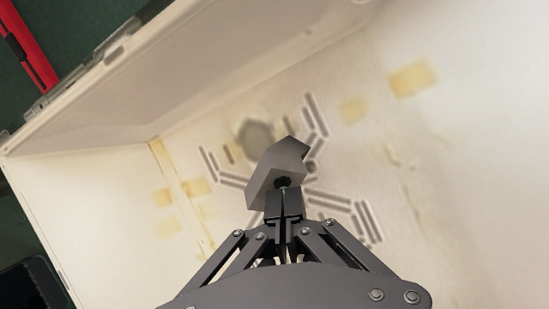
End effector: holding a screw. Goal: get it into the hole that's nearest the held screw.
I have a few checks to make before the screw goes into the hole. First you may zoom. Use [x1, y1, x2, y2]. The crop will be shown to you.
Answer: [240, 150, 340, 250]
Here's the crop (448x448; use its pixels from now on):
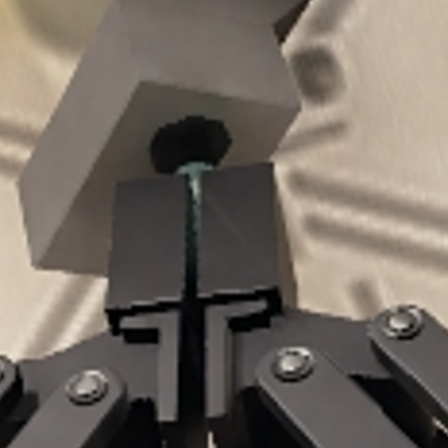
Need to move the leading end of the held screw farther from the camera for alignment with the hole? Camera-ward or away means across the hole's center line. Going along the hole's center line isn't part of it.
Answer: no
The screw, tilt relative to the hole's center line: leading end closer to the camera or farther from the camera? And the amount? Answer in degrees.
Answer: Hard to tell from this view: somewhere between 12° closer and 18° farther. I'd look again from closer, or from another side.
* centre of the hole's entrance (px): [189, 147]
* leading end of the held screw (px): [194, 173]
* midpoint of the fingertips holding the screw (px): [207, 211]
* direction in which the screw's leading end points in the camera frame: [-0.10, -0.74, 0.67]
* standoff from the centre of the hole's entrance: 1.0 mm
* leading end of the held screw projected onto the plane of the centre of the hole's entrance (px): [192, 166]
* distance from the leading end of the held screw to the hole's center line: 3.1 mm
